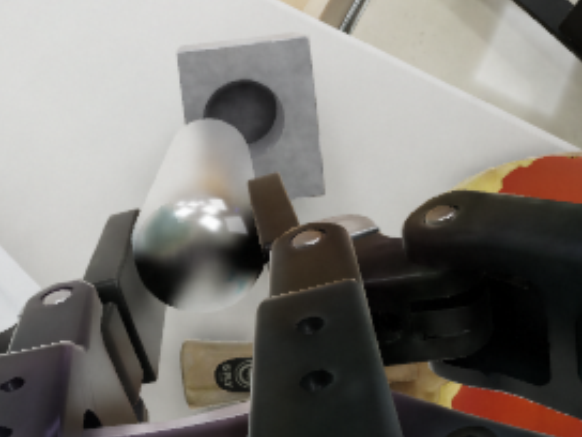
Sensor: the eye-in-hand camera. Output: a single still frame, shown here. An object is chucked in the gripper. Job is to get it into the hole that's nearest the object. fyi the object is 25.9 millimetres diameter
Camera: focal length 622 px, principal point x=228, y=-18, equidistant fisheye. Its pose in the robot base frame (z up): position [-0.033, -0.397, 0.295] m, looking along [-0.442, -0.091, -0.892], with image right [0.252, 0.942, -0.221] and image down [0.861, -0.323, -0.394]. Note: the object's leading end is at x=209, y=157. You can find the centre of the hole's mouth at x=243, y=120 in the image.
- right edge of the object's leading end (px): x=249, y=157
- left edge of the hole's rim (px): x=202, y=120
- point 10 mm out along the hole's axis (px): x=245, y=125
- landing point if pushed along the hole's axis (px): x=208, y=146
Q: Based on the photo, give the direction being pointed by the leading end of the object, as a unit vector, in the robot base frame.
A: [-0.38, -0.12, -0.92]
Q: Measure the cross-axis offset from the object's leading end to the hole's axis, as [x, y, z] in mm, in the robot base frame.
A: [-5.4, 14.3, 0.2]
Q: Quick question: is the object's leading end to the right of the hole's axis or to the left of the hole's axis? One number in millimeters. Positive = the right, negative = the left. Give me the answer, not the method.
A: -12.1
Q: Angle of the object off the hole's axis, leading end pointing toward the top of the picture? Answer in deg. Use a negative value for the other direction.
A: -1
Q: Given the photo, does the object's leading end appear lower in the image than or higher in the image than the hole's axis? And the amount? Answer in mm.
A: 9.3 mm lower
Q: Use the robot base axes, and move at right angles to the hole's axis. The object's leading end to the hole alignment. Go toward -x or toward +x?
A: -x
